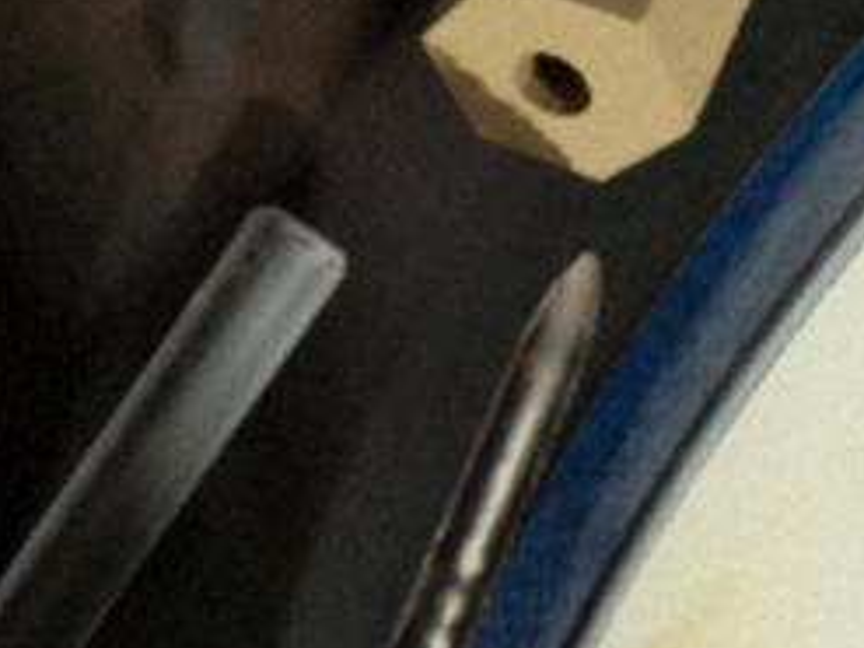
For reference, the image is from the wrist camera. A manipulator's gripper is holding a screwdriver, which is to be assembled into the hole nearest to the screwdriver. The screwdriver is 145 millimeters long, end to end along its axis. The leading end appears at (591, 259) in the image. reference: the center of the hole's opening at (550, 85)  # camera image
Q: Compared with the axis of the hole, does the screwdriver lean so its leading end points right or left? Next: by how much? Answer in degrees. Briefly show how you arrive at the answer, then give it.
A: Leading end at (591, 259)
20 mm back along its center line: (469, 539)
If it were straight, that would be at (464, 536)
The difference has a component of 6.0 px right
At about 17.75 px/mm, that's 6.0 / 17.75 = 0.3 mm
Its tail end leans asin(0.3 / 20) = 1° that way, so its leading end points left
So: left, 1°

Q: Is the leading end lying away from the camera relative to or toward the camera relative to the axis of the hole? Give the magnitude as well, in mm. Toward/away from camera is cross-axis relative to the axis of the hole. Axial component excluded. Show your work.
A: Leading end at (591, 259), hole at (550, 85)
Gap along the axis ≈ 3.9 mm
Pushed straight in, it lands at (613, 210)
Its miss has a component of 87.5 px away from the camera
Scale that way ≈ 9.95 px/mm
Offset = 87.5 / 9.95 = 8.8 mm
So: away, 8.8 mm

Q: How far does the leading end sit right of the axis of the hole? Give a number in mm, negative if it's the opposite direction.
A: +6.6
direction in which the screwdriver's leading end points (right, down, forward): [0.40, -0.84, 0.37]
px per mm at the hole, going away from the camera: 11.0
